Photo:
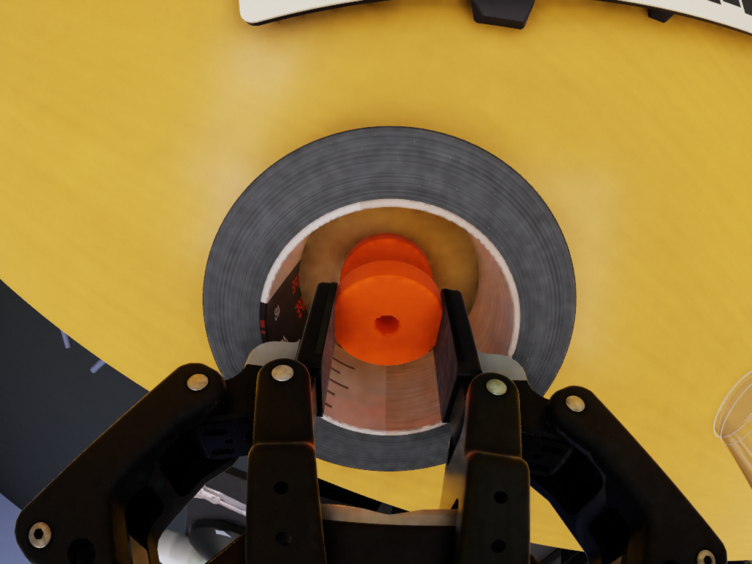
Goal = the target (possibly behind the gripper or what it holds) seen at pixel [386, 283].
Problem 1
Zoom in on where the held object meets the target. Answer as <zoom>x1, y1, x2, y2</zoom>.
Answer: <zoom>270, 170, 500, 400</zoom>
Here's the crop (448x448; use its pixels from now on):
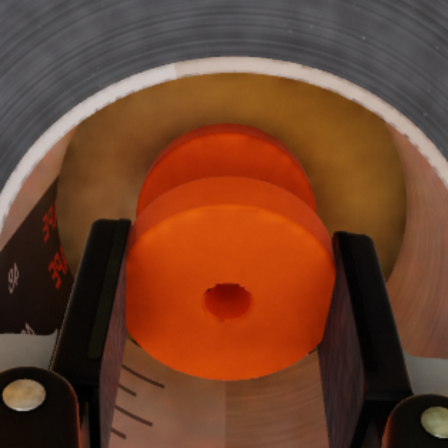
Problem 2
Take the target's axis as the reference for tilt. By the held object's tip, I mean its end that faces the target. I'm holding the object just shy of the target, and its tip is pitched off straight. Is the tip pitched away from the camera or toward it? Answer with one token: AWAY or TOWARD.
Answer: TOWARD
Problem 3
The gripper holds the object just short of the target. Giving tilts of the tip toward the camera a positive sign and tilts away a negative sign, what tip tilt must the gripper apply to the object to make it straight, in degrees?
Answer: -14°
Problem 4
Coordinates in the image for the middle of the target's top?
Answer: x=226, y=221
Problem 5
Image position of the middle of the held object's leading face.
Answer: x=228, y=266
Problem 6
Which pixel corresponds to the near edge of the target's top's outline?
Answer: x=226, y=132
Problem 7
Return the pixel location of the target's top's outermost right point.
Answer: x=317, y=221
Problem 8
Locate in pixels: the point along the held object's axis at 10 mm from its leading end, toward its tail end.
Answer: x=227, y=303
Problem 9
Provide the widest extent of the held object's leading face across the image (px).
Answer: 211 px
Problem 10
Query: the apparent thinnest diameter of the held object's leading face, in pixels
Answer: 170 px
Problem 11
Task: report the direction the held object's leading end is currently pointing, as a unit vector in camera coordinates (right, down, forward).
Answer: [0.03, -0.54, 0.84]
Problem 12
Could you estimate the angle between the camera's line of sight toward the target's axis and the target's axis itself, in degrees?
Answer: 19 deg
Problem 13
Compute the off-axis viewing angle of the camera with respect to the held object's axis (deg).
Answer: 36 deg
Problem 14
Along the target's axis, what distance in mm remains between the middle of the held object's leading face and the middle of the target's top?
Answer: 22.5 mm
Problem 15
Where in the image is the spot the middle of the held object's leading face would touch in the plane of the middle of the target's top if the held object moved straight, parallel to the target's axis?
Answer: x=228, y=222
